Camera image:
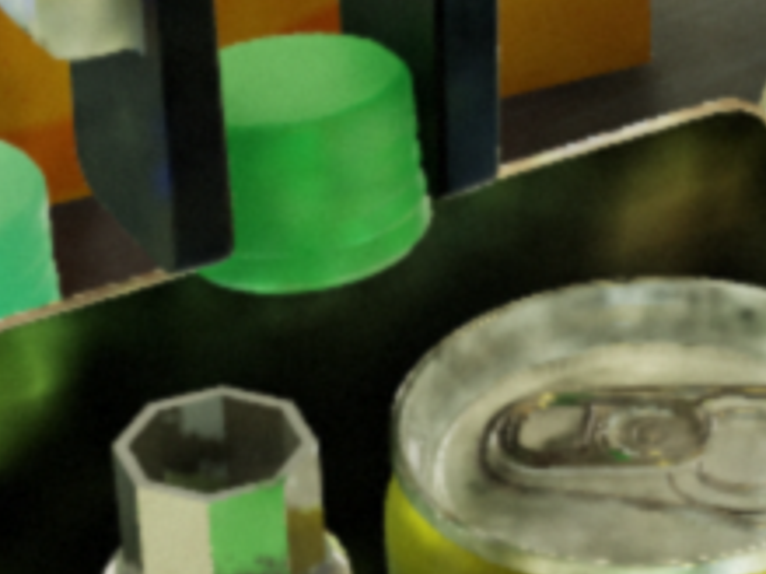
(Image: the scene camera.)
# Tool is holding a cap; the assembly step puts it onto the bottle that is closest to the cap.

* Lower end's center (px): [304, 244]
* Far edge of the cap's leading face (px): [300, 194]
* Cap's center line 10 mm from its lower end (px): [292, 153]
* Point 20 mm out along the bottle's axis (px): [200, 277]
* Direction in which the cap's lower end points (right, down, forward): [0.11, 0.91, 0.41]
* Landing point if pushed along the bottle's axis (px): [315, 398]
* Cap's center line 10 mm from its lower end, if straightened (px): [298, 159]
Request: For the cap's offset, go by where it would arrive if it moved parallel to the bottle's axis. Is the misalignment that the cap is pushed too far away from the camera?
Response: Yes
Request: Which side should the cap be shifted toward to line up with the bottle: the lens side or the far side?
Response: the lens side
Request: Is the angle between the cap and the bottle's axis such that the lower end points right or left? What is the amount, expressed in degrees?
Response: 3 degrees right
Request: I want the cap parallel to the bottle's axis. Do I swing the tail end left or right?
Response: Right
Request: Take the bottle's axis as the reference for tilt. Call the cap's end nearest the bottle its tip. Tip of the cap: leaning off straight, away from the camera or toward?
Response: Toward
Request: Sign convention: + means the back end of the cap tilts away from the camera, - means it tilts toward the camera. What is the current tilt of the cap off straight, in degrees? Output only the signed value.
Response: +8
